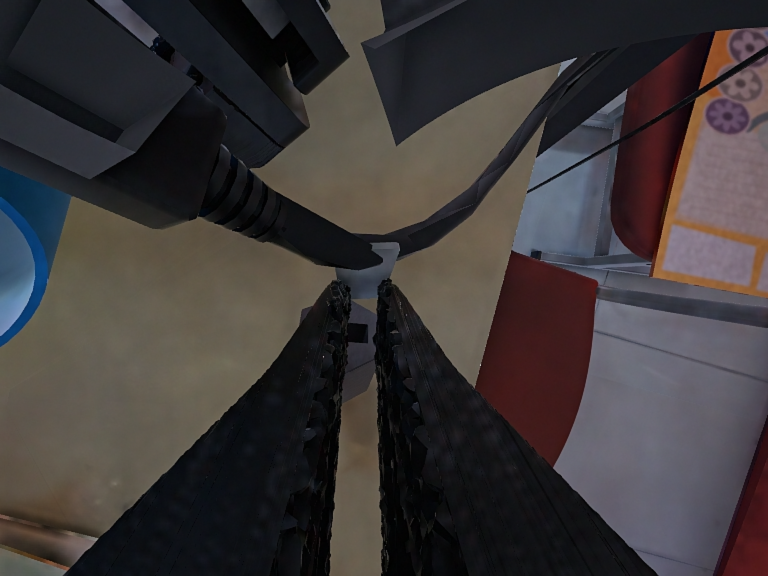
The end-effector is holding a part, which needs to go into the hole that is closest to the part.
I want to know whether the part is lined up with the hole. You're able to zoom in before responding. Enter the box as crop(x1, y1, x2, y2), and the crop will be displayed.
crop(200, 110, 470, 380)
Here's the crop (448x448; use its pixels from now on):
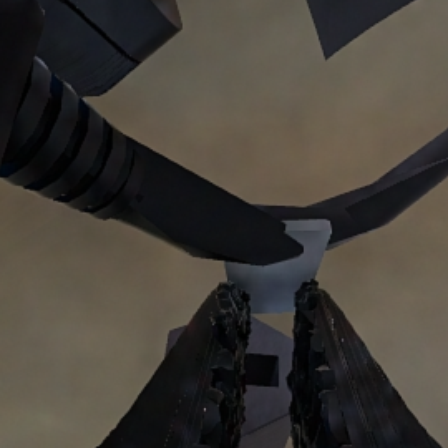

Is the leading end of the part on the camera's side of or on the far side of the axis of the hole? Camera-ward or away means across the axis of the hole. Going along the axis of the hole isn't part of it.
far side

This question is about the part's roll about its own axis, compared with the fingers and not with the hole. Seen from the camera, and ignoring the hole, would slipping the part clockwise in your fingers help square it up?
Yes

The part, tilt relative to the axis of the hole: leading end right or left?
right

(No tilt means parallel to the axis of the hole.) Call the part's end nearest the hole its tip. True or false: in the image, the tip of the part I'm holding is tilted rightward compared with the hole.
True

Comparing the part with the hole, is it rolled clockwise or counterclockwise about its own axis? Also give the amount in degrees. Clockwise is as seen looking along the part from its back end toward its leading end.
counterclockwise, 6 degrees

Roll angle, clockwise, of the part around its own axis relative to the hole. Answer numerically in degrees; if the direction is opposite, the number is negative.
-6

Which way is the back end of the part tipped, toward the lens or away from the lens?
Toward the lens

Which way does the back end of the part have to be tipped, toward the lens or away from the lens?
Away from the lens
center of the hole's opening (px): (233, 367)
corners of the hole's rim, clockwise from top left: (188, 348), (279, 355), (279, 387), (183, 380)
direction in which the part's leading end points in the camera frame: [-0.10, 0.32, 0.94]
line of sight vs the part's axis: 17 degrees
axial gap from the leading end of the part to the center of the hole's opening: 18.6 mm
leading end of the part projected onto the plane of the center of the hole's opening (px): (254, 368)
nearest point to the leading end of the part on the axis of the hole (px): (244, 308)
